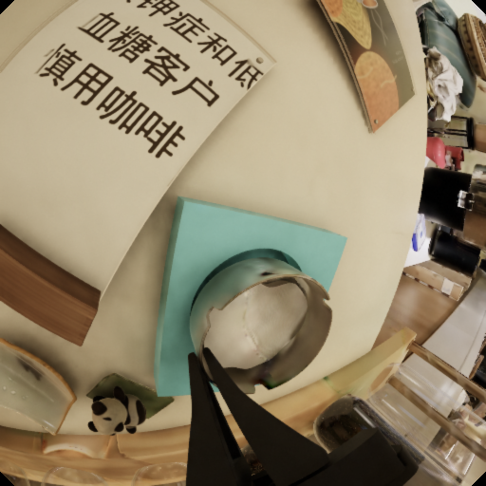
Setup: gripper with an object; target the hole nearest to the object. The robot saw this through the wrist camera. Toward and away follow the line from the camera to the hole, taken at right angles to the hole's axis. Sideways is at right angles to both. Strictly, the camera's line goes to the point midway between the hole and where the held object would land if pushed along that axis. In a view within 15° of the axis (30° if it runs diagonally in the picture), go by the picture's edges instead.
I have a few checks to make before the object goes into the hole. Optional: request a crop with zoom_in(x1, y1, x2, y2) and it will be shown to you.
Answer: zoom_in(120, 160, 380, 420)
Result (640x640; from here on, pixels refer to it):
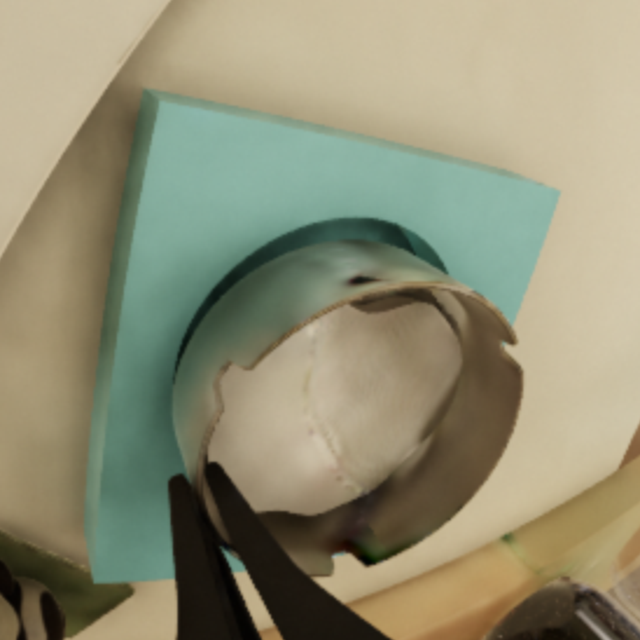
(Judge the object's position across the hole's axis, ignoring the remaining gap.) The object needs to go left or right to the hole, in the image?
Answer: Right
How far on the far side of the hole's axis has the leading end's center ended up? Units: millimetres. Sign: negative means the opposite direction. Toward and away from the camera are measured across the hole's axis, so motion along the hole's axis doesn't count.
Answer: 0.6
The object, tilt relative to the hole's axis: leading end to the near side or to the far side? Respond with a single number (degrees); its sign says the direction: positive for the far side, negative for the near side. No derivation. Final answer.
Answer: 5.5
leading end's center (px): (326, 386)
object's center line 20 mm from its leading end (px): (360, 428)
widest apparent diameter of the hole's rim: 309 px
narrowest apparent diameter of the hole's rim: 229 px
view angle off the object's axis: 39.6 degrees
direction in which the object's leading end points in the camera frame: [-0.36, -0.23, 0.90]
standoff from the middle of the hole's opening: 5.0 mm
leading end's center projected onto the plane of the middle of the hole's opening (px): (318, 376)
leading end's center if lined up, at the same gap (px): (337, 376)
